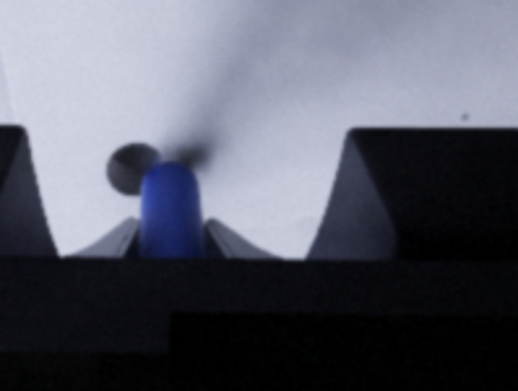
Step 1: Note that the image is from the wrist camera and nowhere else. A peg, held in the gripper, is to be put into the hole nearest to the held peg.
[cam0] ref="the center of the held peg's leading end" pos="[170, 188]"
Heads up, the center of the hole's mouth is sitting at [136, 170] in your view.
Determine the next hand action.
Swing the peg's tail end 4.1° right and 9.7° farther from the camera, pivoting on its leading end. Shift the peg 9 mm left and 3 mm closer to the camera. Then push it straight in.
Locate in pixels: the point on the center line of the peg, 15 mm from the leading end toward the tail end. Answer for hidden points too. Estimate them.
[171, 219]
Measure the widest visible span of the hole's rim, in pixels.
60
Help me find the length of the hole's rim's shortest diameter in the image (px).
53
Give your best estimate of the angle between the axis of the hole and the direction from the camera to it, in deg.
35.1
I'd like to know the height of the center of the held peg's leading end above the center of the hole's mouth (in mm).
6
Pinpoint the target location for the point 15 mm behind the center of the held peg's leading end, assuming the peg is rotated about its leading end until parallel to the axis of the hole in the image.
[176, 228]
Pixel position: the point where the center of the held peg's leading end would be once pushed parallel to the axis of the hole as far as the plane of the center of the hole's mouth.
[168, 174]
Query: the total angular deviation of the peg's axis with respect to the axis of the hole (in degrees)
10.5
